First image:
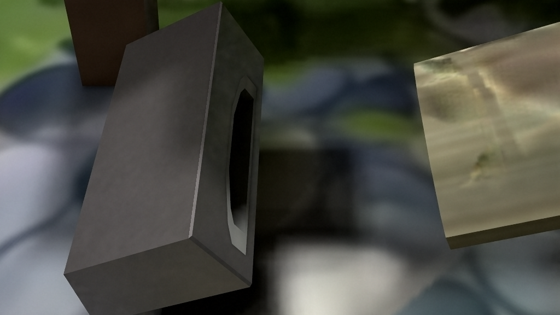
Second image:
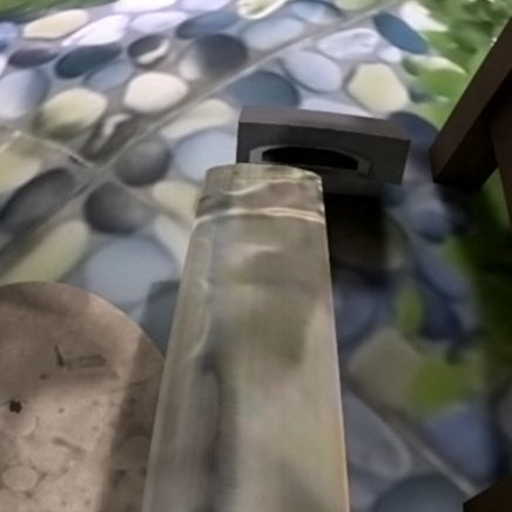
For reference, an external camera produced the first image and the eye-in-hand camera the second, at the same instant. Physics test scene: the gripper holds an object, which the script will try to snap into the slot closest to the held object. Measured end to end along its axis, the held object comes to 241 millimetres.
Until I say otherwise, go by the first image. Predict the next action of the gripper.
Swing the object's tail end 4° up in the image and 4° towards the camera, pivoting on its leading end. Move the object 11.6 mm up in the image and 20.0 mm away from the camera. Then push it straight in.
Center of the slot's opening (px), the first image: [240, 150]
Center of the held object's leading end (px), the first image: [428, 141]
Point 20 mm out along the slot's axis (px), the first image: [306, 128]
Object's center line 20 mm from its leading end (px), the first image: [530, 116]
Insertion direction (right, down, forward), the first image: [-0.88, 0.29, 0.39]
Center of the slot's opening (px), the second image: [310, 156]
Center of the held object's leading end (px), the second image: [263, 173]
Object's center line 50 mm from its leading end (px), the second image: [259, 232]
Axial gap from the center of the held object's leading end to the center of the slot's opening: 51.4 mm
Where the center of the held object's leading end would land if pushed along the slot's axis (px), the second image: [266, 140]
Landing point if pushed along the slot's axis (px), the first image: [219, 205]
